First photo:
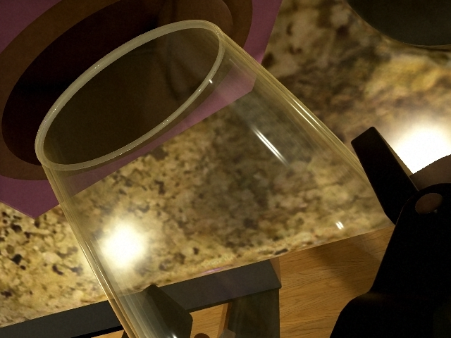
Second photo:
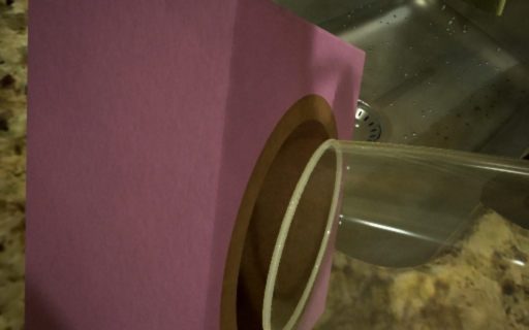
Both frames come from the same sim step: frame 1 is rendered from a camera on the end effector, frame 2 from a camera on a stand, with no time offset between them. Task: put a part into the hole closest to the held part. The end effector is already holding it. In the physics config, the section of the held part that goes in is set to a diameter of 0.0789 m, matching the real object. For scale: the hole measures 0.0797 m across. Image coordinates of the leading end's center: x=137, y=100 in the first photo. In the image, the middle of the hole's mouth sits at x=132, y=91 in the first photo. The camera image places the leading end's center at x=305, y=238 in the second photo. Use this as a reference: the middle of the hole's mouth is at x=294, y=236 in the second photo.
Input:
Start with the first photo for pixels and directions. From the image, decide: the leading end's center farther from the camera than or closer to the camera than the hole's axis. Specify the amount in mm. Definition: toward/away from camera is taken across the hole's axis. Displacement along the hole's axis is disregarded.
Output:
closer, 0.5 mm

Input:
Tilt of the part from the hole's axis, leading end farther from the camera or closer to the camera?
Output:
closer

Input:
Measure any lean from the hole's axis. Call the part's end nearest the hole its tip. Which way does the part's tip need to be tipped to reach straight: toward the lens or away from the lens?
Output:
Away from the lens, by 5°.

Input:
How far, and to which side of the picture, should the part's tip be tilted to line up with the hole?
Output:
2° to the right

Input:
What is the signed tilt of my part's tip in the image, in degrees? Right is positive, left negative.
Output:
-2°
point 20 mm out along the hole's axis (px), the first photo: x=165, y=140
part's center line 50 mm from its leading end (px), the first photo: x=232, y=226
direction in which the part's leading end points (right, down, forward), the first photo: [-0.61, -0.79, 0.11]
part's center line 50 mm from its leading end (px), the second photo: x=465, y=291
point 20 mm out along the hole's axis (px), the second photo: x=352, y=252
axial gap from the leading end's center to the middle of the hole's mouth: 3.9 mm
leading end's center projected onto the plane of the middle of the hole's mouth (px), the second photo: x=294, y=235
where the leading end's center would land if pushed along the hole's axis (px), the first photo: x=131, y=91

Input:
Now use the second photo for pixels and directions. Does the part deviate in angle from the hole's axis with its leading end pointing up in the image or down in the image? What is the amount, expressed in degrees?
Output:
up, 3 deg

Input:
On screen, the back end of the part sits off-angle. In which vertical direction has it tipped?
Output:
Down
